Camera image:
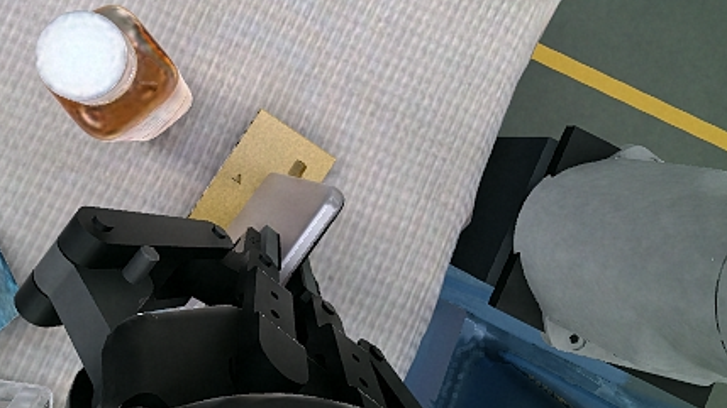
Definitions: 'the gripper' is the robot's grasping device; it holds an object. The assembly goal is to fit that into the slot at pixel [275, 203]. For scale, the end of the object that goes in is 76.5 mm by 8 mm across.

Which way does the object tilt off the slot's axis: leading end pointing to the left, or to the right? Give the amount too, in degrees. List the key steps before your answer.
Leading end at (242, 215)
50 mm back along its center line: (250, 226)
If it were straight, that would be at (248, 230)
The difference has a component of 2.0 px to the right
At about 1.63 px/mm, that's 2.0 / 1.63 = 1.2 mm
Its tail end leans asin(1.2 / 50) = 1° that way, so its leading end points to the left
Final answer: Left, 1 degree

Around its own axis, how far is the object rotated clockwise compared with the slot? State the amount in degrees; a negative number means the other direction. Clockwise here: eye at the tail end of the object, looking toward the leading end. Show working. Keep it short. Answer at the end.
Across its leading end, its midline runs from (213, 254) to (271, 177)
Matched to the slot, that would run from (216, 256) to (268, 176)
So it's rolled about 4° clockwise
Final answer: +4

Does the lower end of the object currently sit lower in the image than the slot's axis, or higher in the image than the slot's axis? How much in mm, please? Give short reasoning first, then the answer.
Leading end at (242, 215), slot at (275, 203)
Gap along the axis ≈ 27.3 mm
Pushed straight in, it lands at (240, 209)
Its miss has a component of 5.5 px toward the bottom of the picture
Scale that way ≈ 1.28 px/mm
Offset = 5.5 / 1.28 = 4.3 mm
Final answer: Lower, 4.3 mm

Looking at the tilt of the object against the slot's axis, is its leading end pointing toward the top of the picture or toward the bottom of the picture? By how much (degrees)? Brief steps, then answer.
Leading end at (242, 215)
50 mm back along its center line: (250, 226)
If it were straight, that would be at (248, 230)
The difference has a component of 3.6 px toward the top of the picture
At about 1.64 px/mm, that's 3.6 / 1.64 = 2.2 mm
Its tail end leans asin(2.2 / 50) = 3° that way, so its leading end points toward the bottom of the picture
Final answer: Down, 3 degrees

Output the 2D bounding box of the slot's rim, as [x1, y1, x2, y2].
[241, 158, 308, 249]
